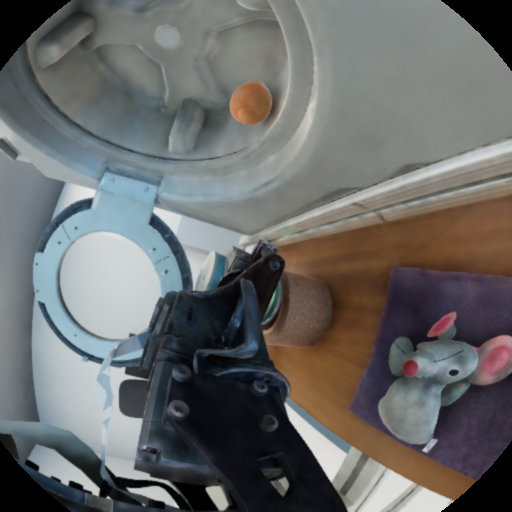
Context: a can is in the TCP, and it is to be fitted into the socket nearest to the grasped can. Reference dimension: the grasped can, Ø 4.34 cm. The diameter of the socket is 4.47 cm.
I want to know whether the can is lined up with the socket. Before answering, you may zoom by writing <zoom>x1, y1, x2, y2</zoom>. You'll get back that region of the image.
<zoom>170, 240, 330, 400</zoom>
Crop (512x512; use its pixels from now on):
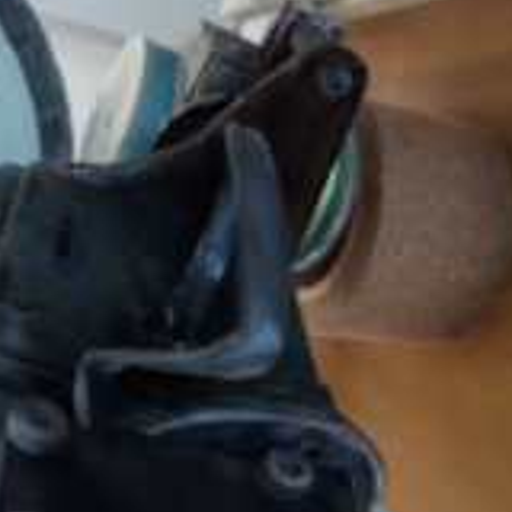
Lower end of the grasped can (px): [310, 191]
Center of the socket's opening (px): [312, 209]
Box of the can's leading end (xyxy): [267, 114, 361, 271]
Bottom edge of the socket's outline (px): [296, 287]
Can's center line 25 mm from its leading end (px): [227, 163]
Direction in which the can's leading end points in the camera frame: [0.85, 0.36, 0.39]
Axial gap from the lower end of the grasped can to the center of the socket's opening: 6.0 mm
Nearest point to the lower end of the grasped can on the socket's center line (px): [293, 205]
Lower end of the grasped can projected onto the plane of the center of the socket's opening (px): [330, 195]
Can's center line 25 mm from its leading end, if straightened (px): [223, 172]

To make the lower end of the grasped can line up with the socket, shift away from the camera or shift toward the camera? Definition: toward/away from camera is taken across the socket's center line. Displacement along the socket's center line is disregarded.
Away

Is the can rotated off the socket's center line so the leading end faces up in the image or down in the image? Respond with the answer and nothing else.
Down

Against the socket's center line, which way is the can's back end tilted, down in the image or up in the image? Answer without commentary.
Up

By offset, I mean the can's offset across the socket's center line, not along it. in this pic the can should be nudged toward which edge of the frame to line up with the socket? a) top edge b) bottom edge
b

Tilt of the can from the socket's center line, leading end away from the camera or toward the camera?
Away
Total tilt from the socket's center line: 6°
